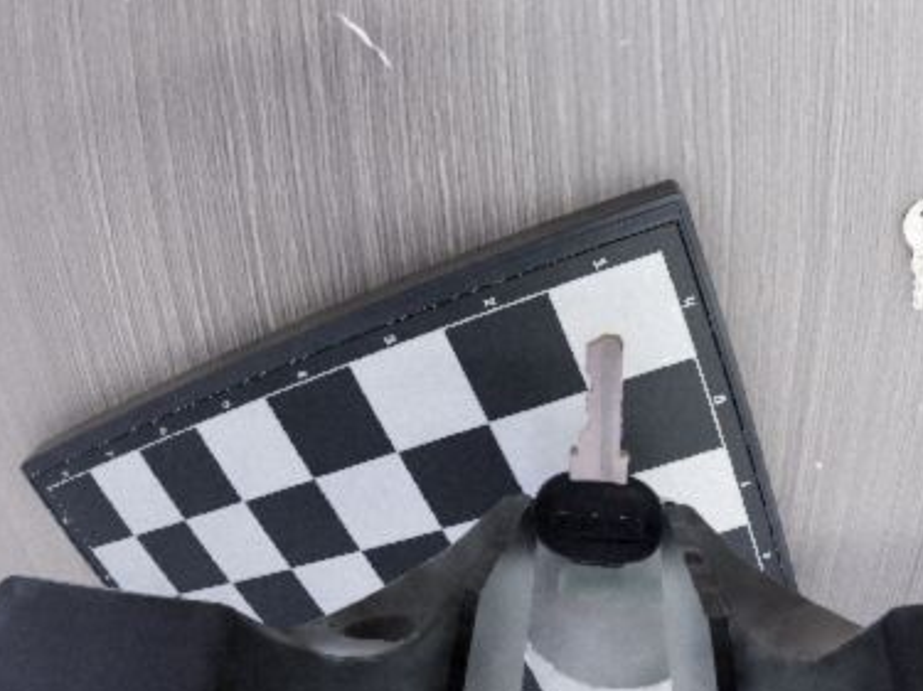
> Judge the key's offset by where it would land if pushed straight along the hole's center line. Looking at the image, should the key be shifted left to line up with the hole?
No
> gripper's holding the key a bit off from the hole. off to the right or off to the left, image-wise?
to the left
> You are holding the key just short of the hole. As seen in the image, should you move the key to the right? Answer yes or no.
Yes
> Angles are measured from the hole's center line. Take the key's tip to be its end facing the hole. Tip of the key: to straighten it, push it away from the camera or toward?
Away
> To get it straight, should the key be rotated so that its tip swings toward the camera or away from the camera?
Away from the camera
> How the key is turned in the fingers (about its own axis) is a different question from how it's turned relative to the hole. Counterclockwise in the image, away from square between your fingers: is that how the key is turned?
No
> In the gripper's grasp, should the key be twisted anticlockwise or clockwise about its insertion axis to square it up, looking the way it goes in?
Anticlockwise
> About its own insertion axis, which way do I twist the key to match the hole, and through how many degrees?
Counterclockwise, through 5 degrees.
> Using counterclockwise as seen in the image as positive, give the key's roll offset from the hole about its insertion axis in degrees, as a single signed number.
-5
